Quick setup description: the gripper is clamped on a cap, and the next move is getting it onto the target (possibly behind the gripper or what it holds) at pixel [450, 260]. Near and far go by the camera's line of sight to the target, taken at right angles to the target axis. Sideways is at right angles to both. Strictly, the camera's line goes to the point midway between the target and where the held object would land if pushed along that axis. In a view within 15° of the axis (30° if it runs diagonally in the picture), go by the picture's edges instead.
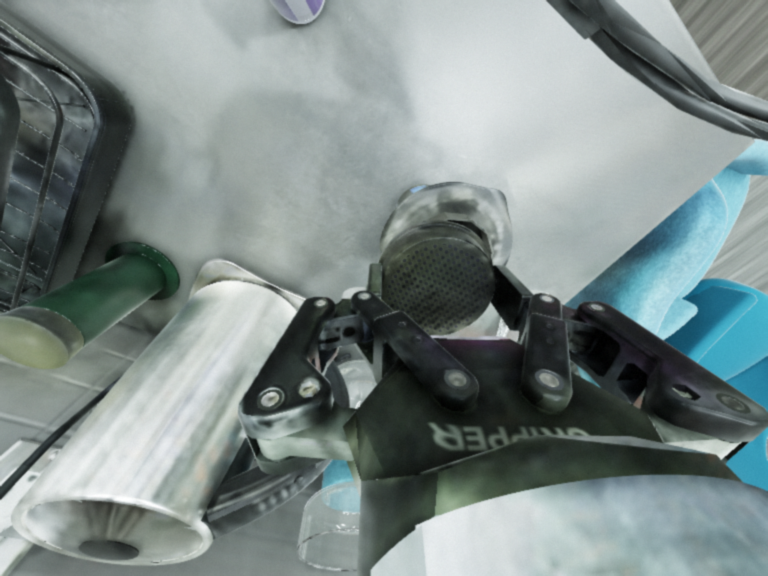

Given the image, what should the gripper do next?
Move the cap 15.9 mm right and 9.5 mm farther from the camera. Then guide it straight on.
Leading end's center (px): [432, 277]
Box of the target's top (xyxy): [408, 217, 493, 295]
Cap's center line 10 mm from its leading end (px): [435, 285]
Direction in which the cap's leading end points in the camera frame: [-0.01, -0.50, 0.87]
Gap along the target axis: 27.3 mm
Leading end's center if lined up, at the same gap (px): [461, 277]
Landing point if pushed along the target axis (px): [425, 260]
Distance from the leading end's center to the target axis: 18.5 mm
